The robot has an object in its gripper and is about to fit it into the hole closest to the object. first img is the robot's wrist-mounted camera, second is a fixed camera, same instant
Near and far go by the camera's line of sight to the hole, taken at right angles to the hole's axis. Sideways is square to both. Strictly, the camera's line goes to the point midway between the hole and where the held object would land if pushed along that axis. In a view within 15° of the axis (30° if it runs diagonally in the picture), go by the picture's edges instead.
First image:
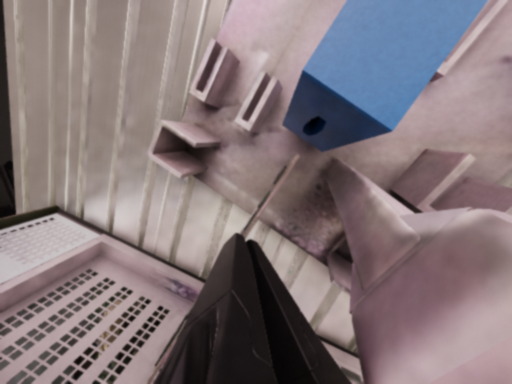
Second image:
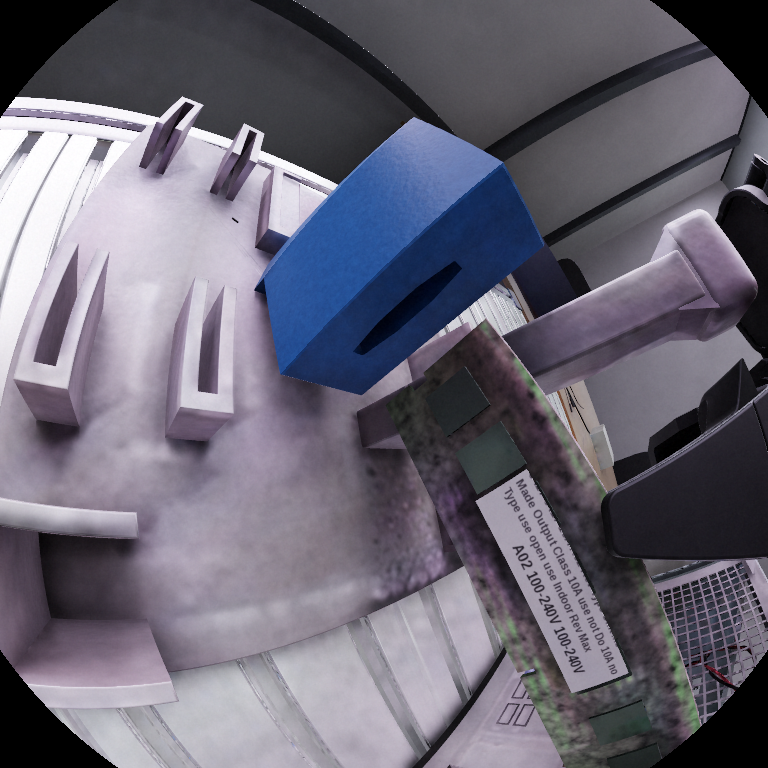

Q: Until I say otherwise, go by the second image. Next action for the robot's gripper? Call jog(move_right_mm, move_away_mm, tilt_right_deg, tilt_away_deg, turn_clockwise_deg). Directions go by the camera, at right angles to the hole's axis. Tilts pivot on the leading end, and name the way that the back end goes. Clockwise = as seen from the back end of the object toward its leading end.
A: jog(0.1, -0.3, -3, 1, 0)
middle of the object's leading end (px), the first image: [292, 158]
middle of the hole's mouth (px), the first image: [312, 127]
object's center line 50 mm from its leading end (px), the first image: [239, 239]
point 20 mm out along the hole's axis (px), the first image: [289, 162]
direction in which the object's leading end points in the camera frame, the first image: [0.54, -0.84, -0.07]
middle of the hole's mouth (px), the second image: [405, 311]
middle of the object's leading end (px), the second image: [434, 364]
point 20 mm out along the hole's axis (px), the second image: [439, 372]
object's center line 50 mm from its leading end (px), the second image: [551, 569]
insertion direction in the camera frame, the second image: [-0.34, -0.80, 0.50]
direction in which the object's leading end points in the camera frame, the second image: [-0.38, -0.77, 0.51]
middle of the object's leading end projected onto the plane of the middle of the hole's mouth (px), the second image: [405, 312]
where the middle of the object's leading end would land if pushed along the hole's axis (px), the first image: [313, 128]
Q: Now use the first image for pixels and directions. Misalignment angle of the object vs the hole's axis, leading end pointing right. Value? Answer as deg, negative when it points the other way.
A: -1
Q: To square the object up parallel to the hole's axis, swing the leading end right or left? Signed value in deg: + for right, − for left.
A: 1
